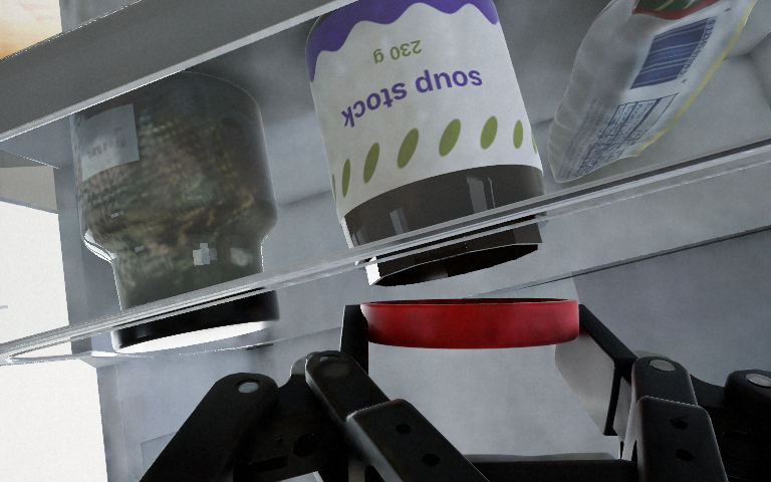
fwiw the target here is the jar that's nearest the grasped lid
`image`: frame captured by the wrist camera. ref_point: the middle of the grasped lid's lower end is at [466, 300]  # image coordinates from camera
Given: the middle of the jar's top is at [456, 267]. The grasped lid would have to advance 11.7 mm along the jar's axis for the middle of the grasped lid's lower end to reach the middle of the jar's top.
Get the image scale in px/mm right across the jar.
3.1

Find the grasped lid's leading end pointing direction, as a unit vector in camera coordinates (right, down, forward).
[-0.02, -1.00, 0.09]

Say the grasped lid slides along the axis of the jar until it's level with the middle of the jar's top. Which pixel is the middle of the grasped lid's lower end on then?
[457, 263]

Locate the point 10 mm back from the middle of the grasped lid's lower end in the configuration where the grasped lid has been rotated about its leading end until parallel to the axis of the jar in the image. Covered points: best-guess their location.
[473, 333]

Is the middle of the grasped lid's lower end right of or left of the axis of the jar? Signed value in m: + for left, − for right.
-0.001

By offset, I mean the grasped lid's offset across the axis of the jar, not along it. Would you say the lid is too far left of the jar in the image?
No

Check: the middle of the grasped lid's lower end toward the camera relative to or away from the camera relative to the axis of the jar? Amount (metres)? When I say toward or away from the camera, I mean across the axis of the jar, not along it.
Unclear from this view: somewhere between 0.015 m toward and 0.003 m toward. A closer look or another angle would help.

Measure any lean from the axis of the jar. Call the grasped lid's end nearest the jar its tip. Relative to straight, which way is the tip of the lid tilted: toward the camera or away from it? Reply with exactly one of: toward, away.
toward

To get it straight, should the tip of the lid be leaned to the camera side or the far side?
Lean it 4° to the far side.
